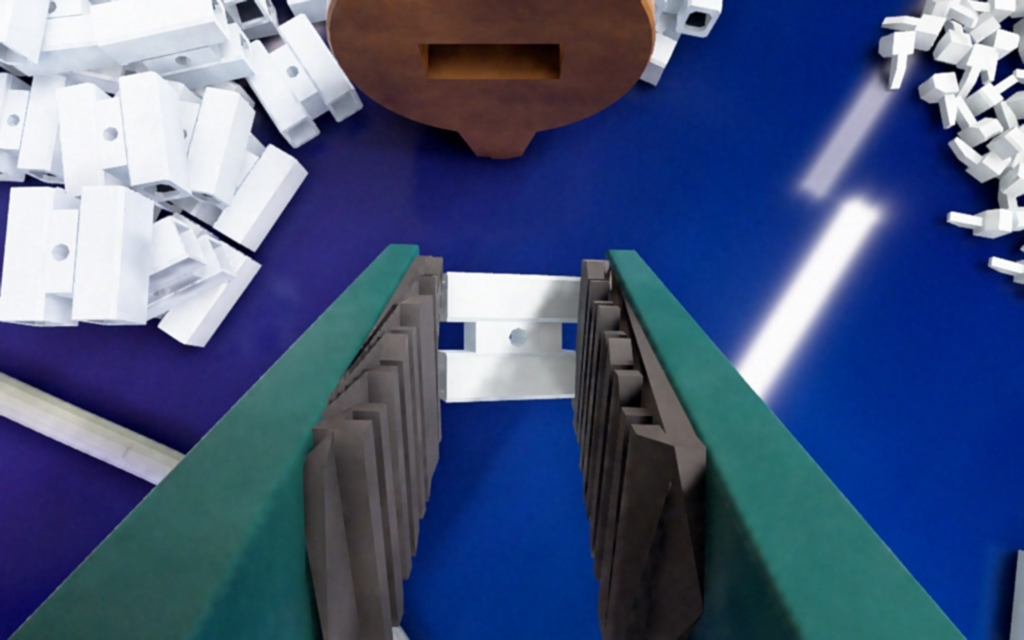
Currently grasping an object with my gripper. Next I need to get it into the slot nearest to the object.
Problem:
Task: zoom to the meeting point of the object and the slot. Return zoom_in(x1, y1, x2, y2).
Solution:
zoom_in(240, 0, 800, 560)
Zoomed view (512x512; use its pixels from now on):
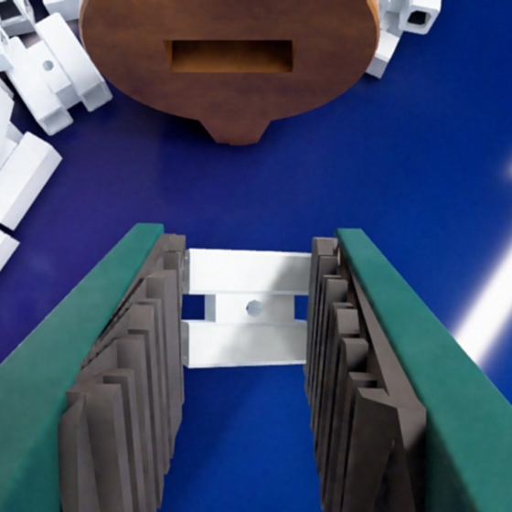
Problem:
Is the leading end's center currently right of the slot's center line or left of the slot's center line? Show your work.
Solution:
Leading end at [247, 252], slot at [230, 57]
Gap along the axis ≈ 33.4 mm
Pushed straight in, it lands at [248, 57]
Its miss has a component of 17.8 px right
Scale that way ≈ 5.97 px/mm
Offset = 17.8 / 5.97 = 3.0 mm
So: Right
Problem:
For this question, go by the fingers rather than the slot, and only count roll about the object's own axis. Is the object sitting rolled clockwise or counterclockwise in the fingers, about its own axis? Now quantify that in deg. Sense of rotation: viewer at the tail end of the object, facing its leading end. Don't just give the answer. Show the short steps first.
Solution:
Across its leading end, its midline runs from [185, 250] to [305, 254]
Square in the fingers, that would run from [184, 252] to [310, 253]
So it's rolled about 18° clockwise
So: Clockwise, 18°
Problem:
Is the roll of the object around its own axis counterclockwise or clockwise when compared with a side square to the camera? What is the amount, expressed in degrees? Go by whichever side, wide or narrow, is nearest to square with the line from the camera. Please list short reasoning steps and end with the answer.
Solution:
Across its leading end, its midline runs from [185, 250] to [305, 254]
Square to the camera, that would run from [184, 252] to [310, 253]
So it's rolled about 18° clockwise
So: Clockwise, 18°
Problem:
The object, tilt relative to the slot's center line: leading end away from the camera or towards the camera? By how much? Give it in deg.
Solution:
Towards, 8°
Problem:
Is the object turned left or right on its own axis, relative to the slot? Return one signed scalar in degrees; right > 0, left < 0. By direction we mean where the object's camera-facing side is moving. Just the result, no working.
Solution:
18
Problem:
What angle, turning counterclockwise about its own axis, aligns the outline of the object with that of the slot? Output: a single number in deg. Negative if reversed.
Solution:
18
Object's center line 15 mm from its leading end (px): [246, 347]
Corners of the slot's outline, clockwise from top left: [162, 39], [296, 40], [292, 72], [171, 72]
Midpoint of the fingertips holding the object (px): [246, 302]
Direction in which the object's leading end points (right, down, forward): [0.01, -1.00, 0.00]
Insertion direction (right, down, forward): [0.00, -0.99, 0.14]
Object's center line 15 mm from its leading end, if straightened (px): [247, 347]
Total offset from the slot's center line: 3.0 mm
